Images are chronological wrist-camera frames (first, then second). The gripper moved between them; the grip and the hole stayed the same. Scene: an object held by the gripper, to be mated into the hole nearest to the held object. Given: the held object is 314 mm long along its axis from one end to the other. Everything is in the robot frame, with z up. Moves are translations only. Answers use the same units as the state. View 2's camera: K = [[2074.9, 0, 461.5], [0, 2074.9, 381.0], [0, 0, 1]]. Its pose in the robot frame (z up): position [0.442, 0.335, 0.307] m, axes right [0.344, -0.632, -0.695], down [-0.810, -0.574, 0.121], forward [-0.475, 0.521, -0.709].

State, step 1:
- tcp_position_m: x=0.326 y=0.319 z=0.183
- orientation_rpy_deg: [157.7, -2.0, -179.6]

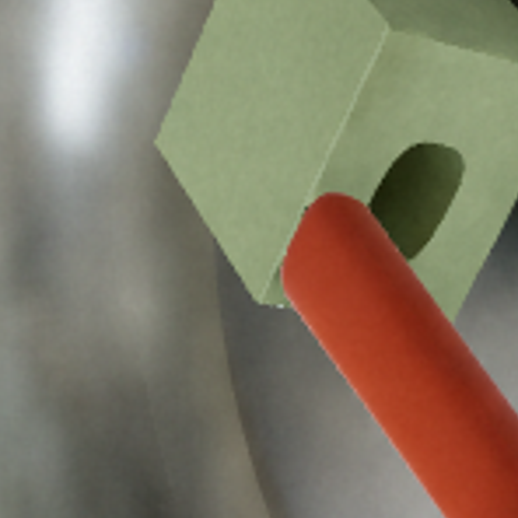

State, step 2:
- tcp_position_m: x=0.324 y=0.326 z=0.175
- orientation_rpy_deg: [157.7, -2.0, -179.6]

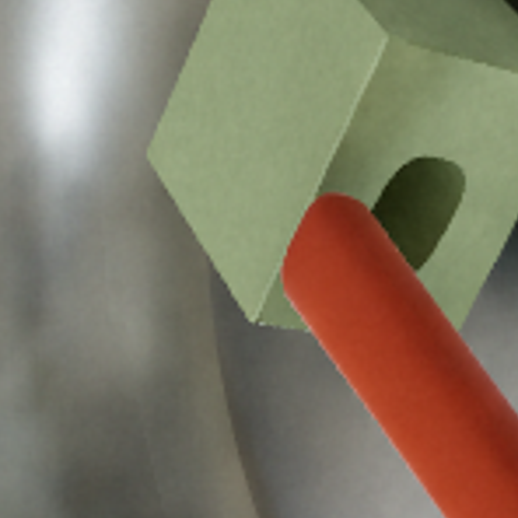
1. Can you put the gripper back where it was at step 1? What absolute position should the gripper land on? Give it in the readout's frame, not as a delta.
x=0.326 y=0.319 z=0.183
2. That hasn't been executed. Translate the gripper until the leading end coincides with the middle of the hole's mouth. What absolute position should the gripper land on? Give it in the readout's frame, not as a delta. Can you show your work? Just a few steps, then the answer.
Now at x=0.324 y=0.326 z=0.175
Move by x=0.000 y=0.000 z=-0.019
x: 0.324 + 0.000 = 0.324
y: 0.326 + 0.000 = 0.326
z: 0.175 - 0.019 = 0.156
So: x=0.324 y=0.326 z=0.156
